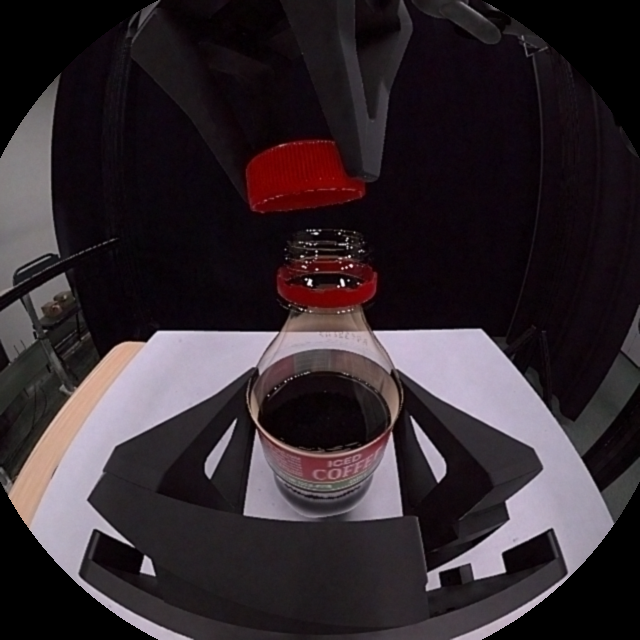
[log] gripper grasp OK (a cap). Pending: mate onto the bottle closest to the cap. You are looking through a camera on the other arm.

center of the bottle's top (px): [327, 235]
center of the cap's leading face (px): [308, 202]
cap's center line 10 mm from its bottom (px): [303, 167]
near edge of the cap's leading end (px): [303, 192]
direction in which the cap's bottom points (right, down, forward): [0.13, 0.94, 0.33]
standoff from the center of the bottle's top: 10 mm
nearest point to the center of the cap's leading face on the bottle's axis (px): [327, 201]
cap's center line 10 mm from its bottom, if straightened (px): [307, 165]
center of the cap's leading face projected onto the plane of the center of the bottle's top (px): [308, 238]
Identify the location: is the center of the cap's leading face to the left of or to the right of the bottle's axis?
left
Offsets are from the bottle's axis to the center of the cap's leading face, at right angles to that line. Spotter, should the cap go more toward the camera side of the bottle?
No
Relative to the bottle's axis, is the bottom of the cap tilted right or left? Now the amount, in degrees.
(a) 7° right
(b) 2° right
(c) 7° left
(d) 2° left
a
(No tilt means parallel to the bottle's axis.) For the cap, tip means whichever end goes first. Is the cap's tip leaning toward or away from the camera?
It's leaning toward the camera.
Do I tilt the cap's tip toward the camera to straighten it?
No.
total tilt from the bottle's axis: 12°
